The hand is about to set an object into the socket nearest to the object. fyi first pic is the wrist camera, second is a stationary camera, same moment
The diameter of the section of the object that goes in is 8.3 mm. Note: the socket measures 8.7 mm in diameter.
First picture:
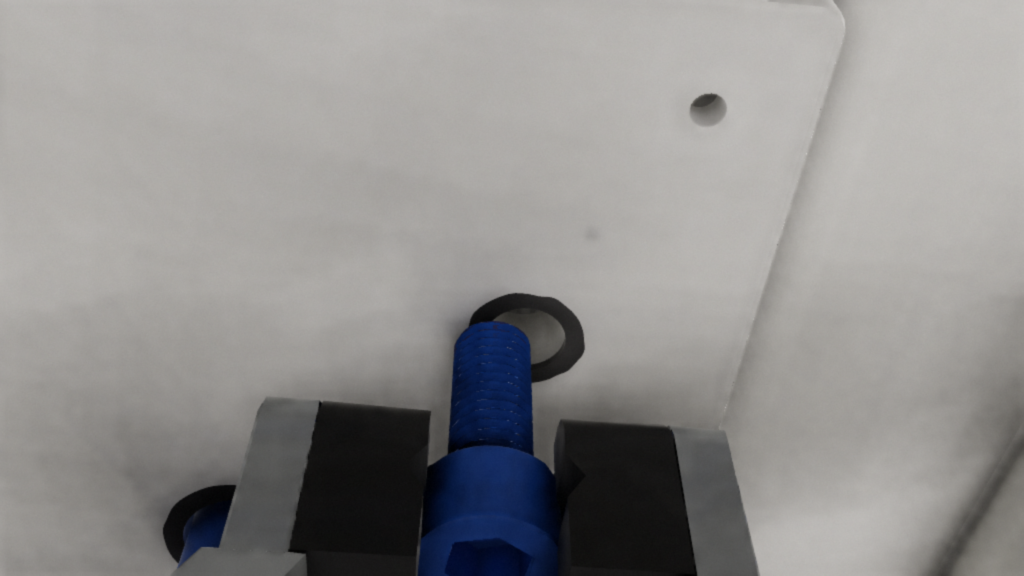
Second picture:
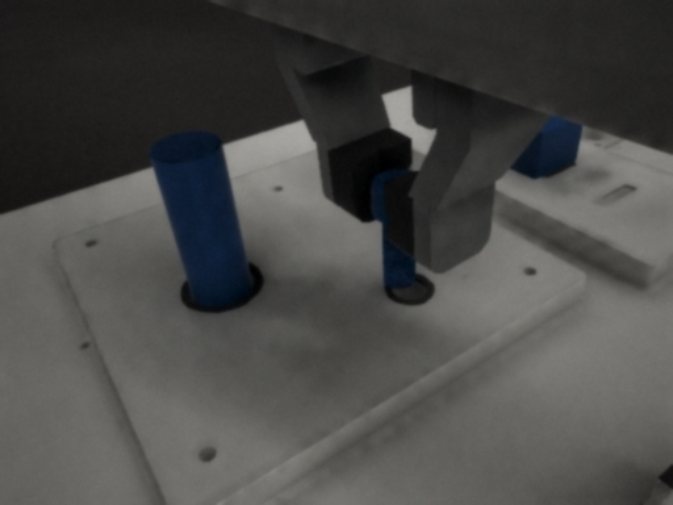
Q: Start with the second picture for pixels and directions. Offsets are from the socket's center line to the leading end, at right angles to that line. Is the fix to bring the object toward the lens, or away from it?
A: Toward the lens, 2.4 mm.

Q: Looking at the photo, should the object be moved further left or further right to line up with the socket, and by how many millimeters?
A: Further right, 2.6 mm

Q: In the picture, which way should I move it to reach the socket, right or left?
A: right
